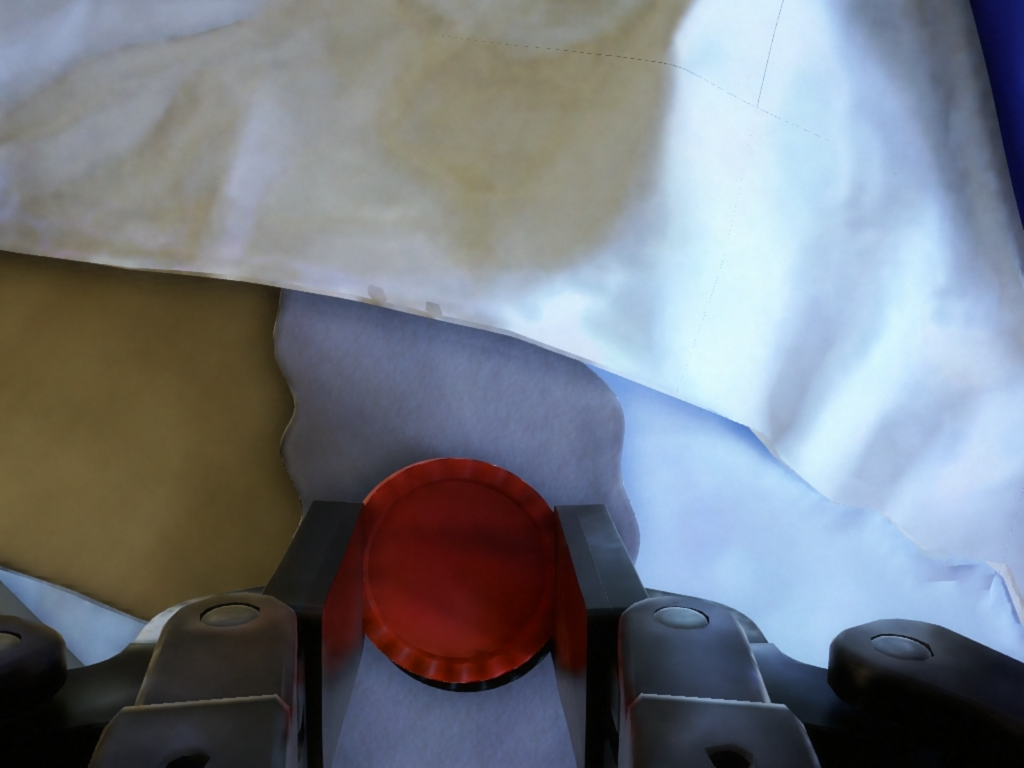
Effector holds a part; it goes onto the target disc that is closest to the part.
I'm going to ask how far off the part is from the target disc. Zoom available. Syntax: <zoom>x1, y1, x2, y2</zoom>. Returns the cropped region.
<zoom>220, 268, 720, 768</zoom>
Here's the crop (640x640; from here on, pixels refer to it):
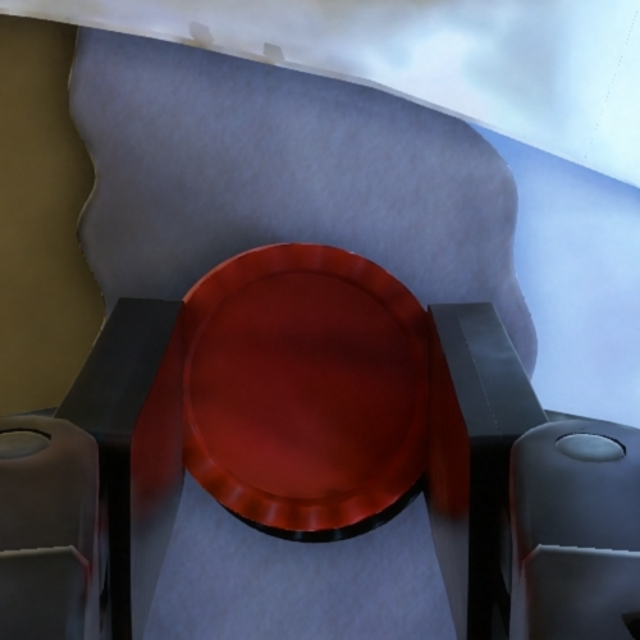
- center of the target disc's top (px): [316, 413]
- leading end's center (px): [298, 379]
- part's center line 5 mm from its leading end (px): [298, 387]
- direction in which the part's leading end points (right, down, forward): [-0.05, 0.04, 1.00]
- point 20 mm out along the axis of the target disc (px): [315, 467]
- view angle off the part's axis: 9 deg
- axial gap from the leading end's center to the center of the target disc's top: 4 mm
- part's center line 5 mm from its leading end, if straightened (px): [297, 391]
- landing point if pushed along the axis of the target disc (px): [299, 371]

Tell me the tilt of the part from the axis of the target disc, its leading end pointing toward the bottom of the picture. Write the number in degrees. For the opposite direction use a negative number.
5

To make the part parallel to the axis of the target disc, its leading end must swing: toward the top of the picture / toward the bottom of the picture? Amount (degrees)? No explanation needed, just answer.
up, 5 deg

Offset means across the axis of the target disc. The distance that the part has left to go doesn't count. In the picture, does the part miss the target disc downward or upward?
It misses upward in the picture.
